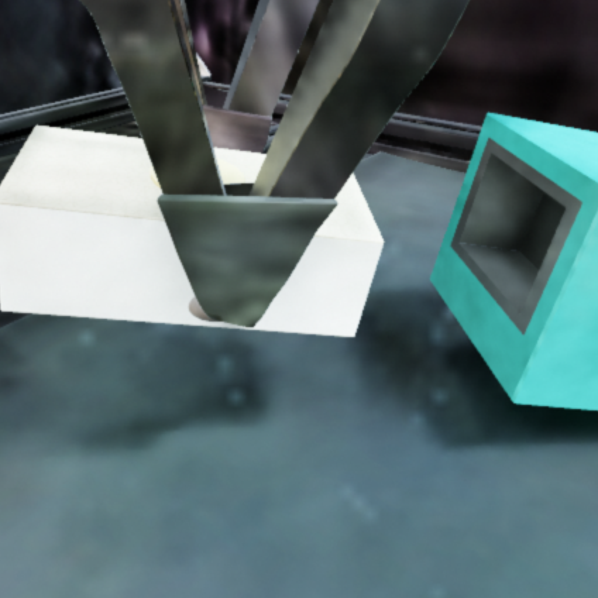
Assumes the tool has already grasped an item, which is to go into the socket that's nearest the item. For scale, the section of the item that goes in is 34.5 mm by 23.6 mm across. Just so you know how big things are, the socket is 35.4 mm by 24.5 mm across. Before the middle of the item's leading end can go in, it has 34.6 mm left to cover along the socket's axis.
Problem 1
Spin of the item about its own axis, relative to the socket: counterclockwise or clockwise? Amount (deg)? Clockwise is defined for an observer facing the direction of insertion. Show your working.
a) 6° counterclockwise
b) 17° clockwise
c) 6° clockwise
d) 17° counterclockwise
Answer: Across its leading end, its midline runs from (339, 289) to (365, 198)
Matched to the socket, that would run from (341, 292) to (364, 196)
So it's rolled about 6° clockwise
=> c
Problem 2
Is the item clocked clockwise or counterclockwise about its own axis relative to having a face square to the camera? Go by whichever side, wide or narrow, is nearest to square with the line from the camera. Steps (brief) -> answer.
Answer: Across its leading end, its midline runs from (339, 289) to (365, 198)
Square to the camera, that would run from (346, 299) to (357, 192)
So it's rolled about 30° clockwise
=> clockwise
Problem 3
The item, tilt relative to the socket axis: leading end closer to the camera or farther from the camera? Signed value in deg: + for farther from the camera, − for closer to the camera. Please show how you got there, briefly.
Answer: If it were straight, the item would be seen about 73° from end-on
It's seen about 73° from end-on
Its tail end leans 73 - 73 = 0°
=> 0
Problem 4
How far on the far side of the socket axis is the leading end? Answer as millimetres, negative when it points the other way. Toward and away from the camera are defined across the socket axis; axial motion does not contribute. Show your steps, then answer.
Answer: Leading end at (352, 246), socket at (504, 227)
Gap along the axis ≈ 34.6 mm
Pushed straight in, it lands at (494, 265)
Its miss has a component of 3.4 px farther from the camera
Scale that way ≈ 2.3 px/mm
Offset = 3.4 / 2.3 = 1.5 mm
=> 1.5
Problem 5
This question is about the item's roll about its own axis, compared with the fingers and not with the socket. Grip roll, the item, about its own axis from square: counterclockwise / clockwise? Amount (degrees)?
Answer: 5° clockwise
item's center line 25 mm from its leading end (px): (239, 234)
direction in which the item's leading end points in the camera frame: [0.98, 0.09, 0.18]
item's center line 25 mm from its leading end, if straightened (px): (240, 231)
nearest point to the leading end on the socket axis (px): (360, 206)
